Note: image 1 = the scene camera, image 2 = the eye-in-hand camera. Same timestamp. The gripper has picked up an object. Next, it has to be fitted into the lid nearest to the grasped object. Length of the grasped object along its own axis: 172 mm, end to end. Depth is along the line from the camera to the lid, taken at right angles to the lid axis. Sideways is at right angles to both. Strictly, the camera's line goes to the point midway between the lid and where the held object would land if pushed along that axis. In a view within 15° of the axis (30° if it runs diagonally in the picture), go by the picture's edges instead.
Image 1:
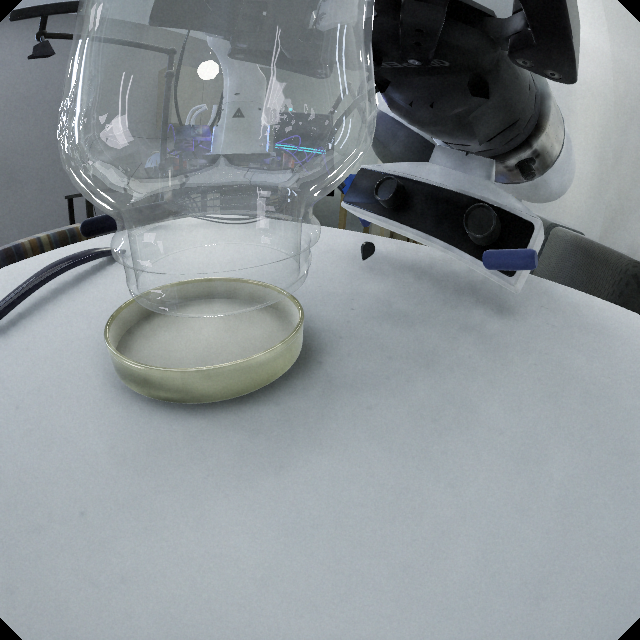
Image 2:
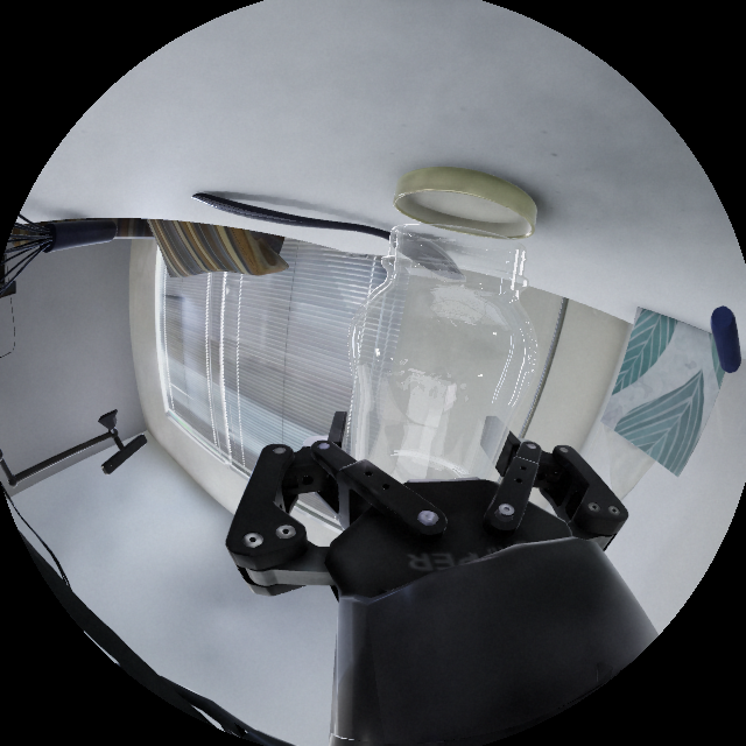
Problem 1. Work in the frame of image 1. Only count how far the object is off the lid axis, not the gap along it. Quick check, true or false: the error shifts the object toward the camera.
False
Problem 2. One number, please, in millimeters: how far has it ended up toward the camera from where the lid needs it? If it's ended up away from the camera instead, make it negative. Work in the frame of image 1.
-4.6 mm
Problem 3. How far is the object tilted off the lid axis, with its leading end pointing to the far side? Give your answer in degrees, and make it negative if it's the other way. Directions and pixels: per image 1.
5.5
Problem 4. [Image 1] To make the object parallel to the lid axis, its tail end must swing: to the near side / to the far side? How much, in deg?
Far side, 5.5°
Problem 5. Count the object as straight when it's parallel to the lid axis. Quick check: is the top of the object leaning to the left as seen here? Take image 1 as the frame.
Yes.
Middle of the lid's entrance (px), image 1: (202, 310)
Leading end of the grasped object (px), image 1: (217, 270)
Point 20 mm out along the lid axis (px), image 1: (197, 249)
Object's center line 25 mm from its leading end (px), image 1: (214, 193)
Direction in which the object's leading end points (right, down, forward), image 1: [-0.08, 0.84, 0.53]
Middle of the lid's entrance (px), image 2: (463, 218)
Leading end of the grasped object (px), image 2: (459, 237)
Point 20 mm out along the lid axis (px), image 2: (457, 258)
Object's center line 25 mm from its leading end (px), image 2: (452, 292)
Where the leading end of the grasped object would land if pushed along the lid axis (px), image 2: (462, 213)
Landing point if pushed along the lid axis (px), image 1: (219, 303)
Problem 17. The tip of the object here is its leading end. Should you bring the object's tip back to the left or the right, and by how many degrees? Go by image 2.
The right, 3.8°
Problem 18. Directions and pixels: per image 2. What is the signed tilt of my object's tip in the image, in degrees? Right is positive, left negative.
-3.8°
